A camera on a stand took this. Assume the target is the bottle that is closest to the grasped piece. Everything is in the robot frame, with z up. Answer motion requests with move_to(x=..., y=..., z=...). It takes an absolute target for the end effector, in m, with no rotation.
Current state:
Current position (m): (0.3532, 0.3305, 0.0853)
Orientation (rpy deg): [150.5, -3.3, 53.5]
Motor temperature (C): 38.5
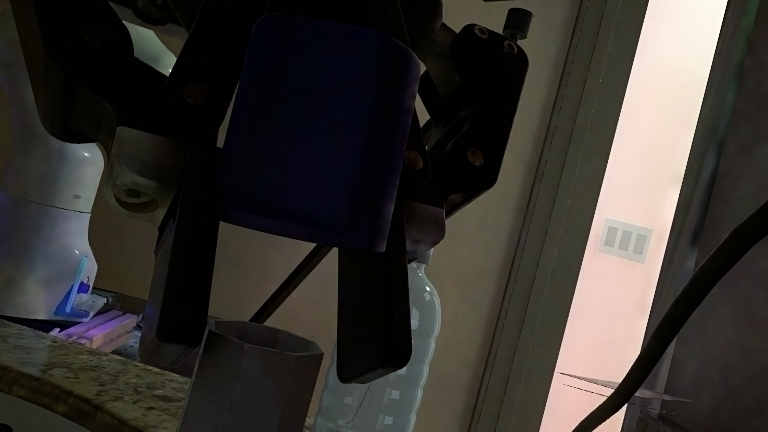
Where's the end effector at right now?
(0.3532, 0.3305, 0.0853)
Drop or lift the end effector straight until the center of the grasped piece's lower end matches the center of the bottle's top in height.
move_to(x=0.3532, y=0.3305, z=0.0645)
